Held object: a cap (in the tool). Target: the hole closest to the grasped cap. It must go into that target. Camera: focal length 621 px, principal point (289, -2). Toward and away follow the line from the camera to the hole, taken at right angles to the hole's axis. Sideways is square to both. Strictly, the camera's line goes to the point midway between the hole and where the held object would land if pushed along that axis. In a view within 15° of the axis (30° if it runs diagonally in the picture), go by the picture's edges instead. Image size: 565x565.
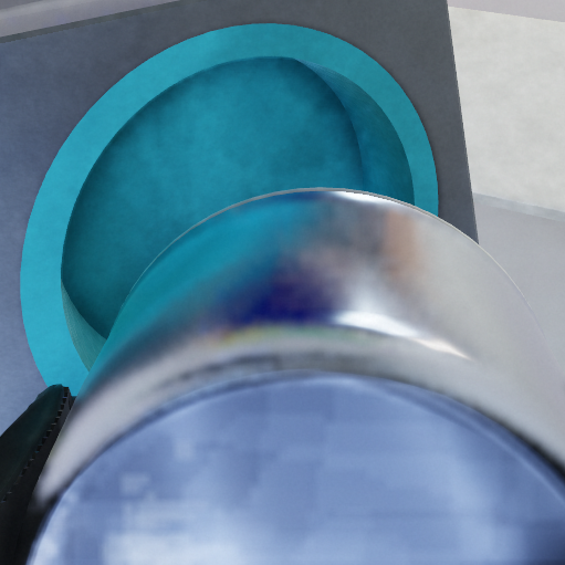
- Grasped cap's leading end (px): (325, 401)
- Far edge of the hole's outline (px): (353, 361)
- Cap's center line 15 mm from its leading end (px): (325, 482)
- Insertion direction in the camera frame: [-0.41, -0.05, 0.91]
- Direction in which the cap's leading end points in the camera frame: [0.05, -0.07, 1.00]
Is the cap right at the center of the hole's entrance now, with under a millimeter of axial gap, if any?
No
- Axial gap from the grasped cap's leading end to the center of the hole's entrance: 27 mm
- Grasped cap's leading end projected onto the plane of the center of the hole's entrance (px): (260, 312)
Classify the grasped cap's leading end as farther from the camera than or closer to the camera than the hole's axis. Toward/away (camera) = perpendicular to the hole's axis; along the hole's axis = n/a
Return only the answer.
Farther
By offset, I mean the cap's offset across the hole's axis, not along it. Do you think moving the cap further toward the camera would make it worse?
No
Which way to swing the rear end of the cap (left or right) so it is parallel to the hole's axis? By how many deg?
23° right
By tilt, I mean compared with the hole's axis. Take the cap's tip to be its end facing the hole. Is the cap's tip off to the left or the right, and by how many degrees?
The right, 23°
